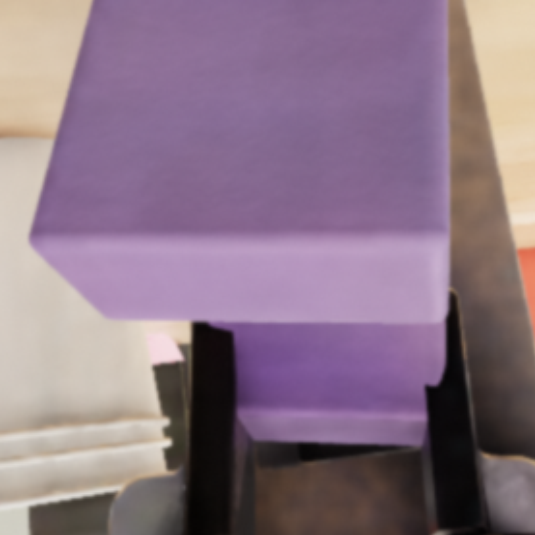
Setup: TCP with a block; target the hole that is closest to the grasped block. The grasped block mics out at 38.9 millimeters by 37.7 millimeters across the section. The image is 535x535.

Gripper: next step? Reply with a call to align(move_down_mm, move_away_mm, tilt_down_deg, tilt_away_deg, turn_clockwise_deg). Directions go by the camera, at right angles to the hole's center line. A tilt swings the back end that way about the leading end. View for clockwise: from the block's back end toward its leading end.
align(2.4, 2.0, 17, 4, -9)
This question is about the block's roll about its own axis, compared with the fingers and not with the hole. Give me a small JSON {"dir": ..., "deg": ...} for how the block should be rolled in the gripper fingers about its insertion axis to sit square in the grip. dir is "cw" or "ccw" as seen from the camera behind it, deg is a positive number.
{"dir": "ccw", "deg": 6}
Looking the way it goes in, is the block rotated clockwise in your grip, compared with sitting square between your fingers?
Yes
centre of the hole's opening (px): (340, 351)
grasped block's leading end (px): (341, 338)
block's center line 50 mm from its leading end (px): (295, 198)
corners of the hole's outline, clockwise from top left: (235, 269), (422, 230), (459, 444), (258, 472)
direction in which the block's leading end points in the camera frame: [0.13, 0.45, 0.88]
